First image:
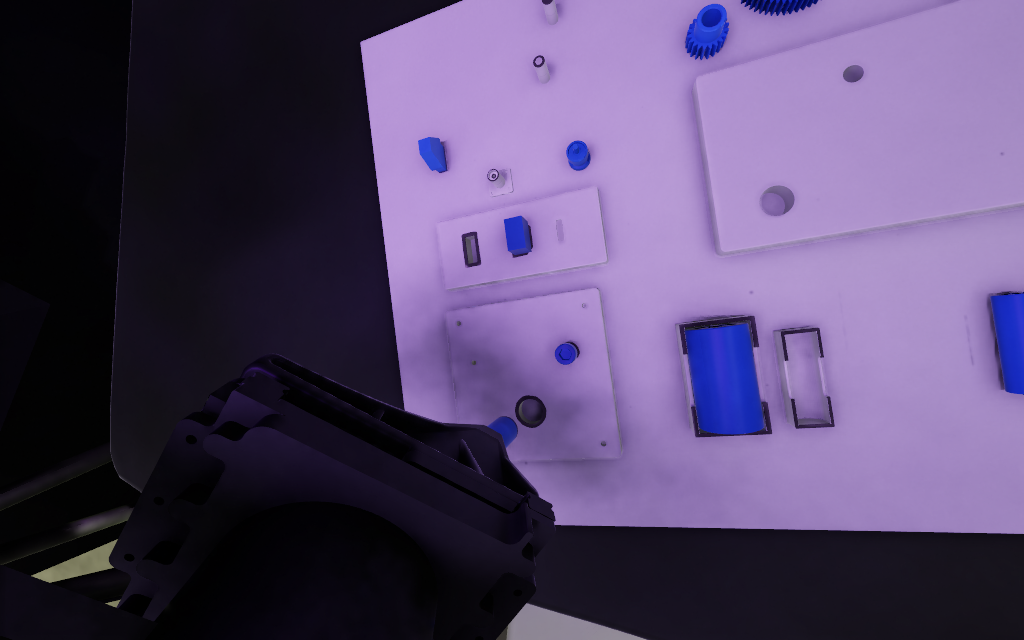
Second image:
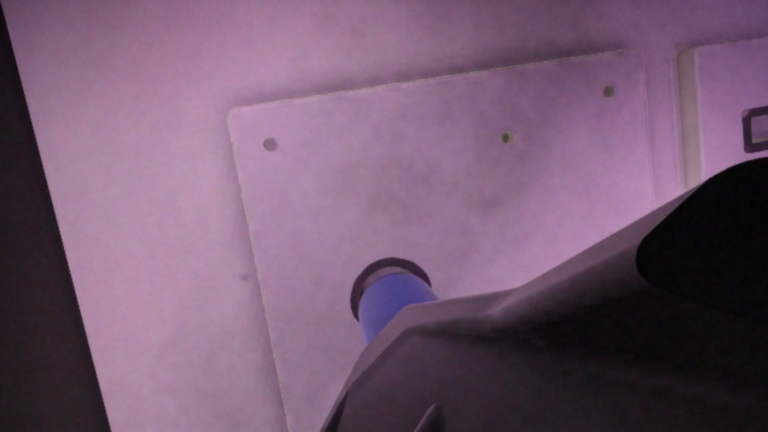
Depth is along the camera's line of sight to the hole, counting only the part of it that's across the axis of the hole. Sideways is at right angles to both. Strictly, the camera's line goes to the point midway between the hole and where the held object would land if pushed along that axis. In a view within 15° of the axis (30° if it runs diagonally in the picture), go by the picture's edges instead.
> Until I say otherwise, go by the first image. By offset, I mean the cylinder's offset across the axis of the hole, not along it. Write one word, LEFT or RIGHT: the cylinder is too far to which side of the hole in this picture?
LEFT
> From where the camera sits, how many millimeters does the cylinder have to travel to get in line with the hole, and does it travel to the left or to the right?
7.5 mm, to the right
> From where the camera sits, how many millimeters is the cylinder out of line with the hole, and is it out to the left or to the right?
7.5 mm, to the left
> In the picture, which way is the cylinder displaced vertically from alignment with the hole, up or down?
Down
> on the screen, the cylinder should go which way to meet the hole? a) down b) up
b
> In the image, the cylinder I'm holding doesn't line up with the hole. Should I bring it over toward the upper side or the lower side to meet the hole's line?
upper
